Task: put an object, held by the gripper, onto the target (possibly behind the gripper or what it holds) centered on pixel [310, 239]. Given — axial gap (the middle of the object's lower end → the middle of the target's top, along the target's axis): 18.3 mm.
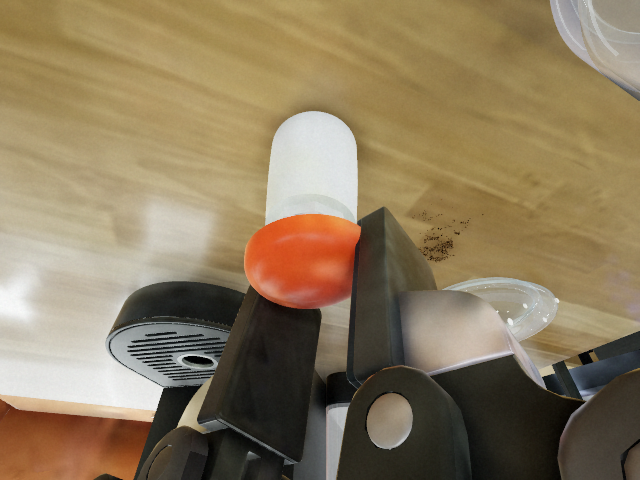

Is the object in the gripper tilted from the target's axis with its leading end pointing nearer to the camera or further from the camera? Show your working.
Leading end at [309, 255]
10 mm back along its center line: [312, 294]
If it were straight, that would be at [308, 292]
The difference has a component of 1.9 px further from the camera
At about 2.58 px/mm, that's 1.9 / 2.58 = 0.7 mm
Its rear end leans asin(0.7 / 10) = 4° that way, so its leading end points nearer to the camera
So: Nearer
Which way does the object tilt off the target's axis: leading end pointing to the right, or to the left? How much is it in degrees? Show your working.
Leading end at [309, 255]
10 mm back along its center line: [312, 294]
If it were straight, that would be at [308, 292]
The difference has a component of 4.1 px to the right
At about 4.75 px/mm, that's 4.1 / 4.75 = 0.9 mm
Its rear end leans asin(0.9 / 10) = 5° that way, so its leading end points to the left
So: 5 degrees left
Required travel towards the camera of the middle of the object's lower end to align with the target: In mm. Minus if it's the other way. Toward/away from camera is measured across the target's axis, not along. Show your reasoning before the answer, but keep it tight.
Leading end at [309, 255], target at [310, 239]
Gap along the axis ≈ 18.3 mm
Pushed straight on, it lands at [312, 203]
Its miss has a component of 36.1 px nearer to the camera
Scale that way ≈ 2.47 px/mm
Offset = 36.1 / 2.47 = 14.6 mm
So: -14.6
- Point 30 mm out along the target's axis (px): [306, 331]
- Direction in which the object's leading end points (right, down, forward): [-0.07, -0.79, 0.61]
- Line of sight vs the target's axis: 48 degrees
